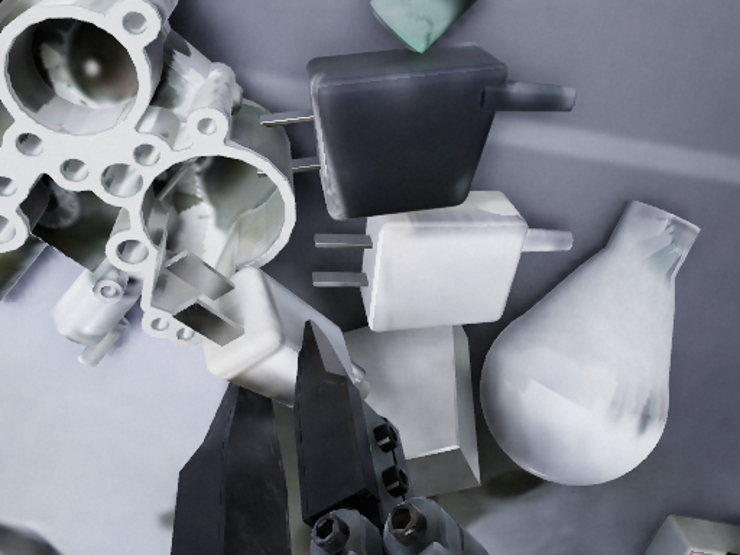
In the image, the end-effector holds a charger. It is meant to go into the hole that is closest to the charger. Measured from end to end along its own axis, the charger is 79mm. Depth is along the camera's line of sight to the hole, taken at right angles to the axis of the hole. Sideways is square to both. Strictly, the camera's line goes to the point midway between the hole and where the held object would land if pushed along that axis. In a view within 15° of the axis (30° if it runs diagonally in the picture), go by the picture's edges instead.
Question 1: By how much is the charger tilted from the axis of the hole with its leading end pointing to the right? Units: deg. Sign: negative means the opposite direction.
13
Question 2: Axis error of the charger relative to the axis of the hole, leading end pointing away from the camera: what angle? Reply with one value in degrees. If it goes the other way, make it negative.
21
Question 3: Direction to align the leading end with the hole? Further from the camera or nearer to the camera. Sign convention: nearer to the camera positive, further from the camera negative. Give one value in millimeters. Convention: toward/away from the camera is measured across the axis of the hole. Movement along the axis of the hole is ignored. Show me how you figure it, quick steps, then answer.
Leading end at [359, 375], hole at [354, 393]
Gap along the axis ≈ 2.3 mm
Pushed straight in, it lands at [363, 380]
Its miss has a component of 5.8 px further from the camera
Scale that way ≈ 2.17 px/mm
Offset = 5.8 / 2.17 = 2.7 mm
So: 2.7
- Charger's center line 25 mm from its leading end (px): [318, 347]
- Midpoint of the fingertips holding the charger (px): [282, 341]
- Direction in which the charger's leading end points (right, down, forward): [0.43, 0.42, 0.80]
